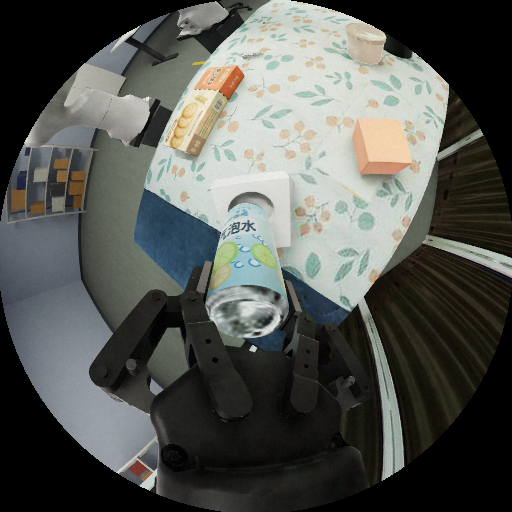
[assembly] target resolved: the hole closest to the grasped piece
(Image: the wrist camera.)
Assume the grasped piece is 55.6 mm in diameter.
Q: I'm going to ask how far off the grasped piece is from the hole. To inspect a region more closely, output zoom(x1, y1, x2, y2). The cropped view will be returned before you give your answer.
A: zoom(80, 130, 350, 400)
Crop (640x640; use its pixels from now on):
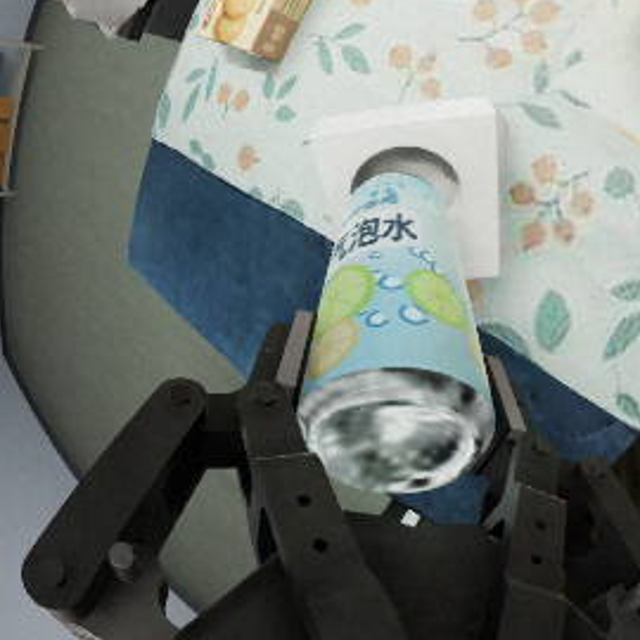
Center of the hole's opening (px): (405, 197)
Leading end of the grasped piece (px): (395, 215)
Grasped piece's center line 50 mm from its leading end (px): (395, 263)
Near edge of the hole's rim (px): (407, 145)
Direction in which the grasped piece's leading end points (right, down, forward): [-0.04, -0.59, 0.81]
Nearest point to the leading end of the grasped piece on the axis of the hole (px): (405, 203)
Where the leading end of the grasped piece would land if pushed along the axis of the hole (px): (396, 209)
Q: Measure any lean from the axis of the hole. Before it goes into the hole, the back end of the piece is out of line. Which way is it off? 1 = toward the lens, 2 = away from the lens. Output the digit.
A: 1
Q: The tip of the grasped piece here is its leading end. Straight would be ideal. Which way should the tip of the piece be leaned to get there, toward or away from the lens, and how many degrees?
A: Toward the lens, 8°
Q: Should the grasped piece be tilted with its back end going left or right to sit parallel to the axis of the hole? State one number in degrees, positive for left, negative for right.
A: 1
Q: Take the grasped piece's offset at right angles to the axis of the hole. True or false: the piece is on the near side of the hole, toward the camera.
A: False
